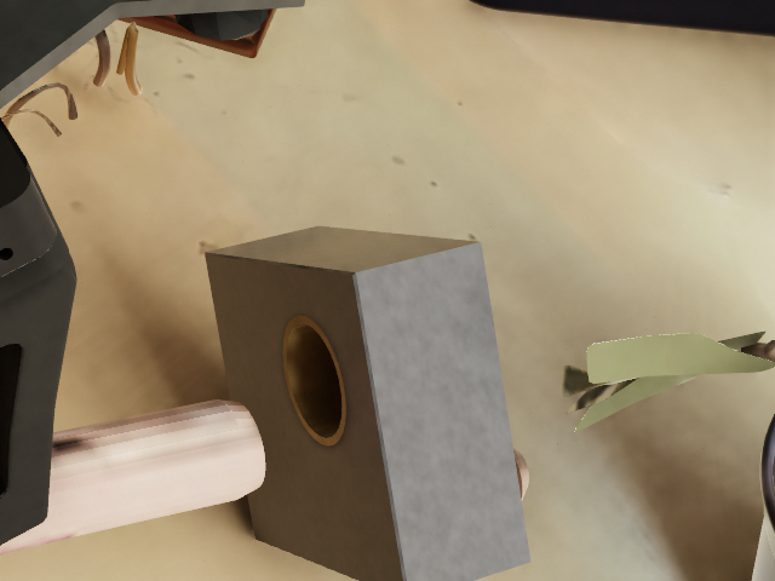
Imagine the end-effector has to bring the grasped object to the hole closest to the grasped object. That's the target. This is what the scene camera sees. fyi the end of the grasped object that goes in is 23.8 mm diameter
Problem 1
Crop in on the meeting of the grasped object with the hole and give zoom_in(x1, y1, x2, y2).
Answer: zoom_in(30, 191, 420, 581)
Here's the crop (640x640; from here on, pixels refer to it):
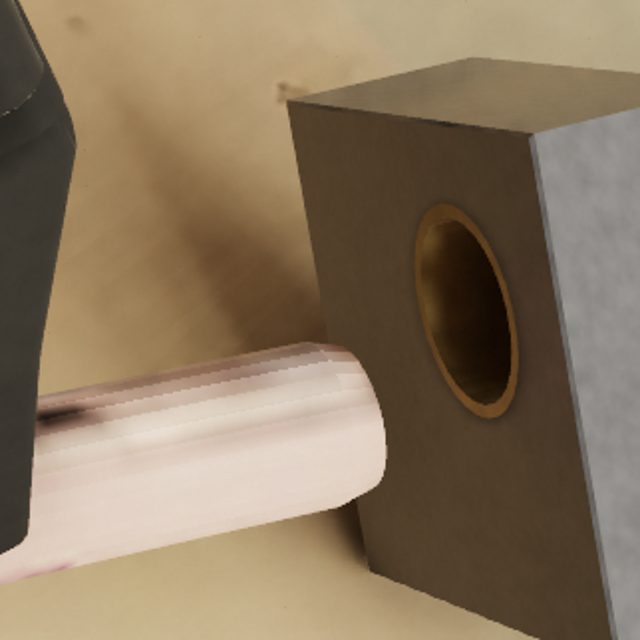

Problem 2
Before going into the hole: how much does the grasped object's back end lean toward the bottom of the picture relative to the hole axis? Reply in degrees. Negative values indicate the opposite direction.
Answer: -0.6

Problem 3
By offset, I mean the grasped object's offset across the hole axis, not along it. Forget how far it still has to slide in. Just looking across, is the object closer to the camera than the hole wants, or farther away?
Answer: farther away

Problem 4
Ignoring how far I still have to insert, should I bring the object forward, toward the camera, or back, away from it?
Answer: I should bring it forward.
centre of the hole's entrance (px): [465, 311]
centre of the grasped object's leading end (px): [352, 416]
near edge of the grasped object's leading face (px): [381, 409]
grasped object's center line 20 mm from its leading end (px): [222, 451]
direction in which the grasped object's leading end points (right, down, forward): [0.86, -0.21, 0.46]
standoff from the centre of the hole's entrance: 17.0 mm
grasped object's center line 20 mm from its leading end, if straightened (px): [222, 452]
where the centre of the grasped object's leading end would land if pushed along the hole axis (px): [459, 386]
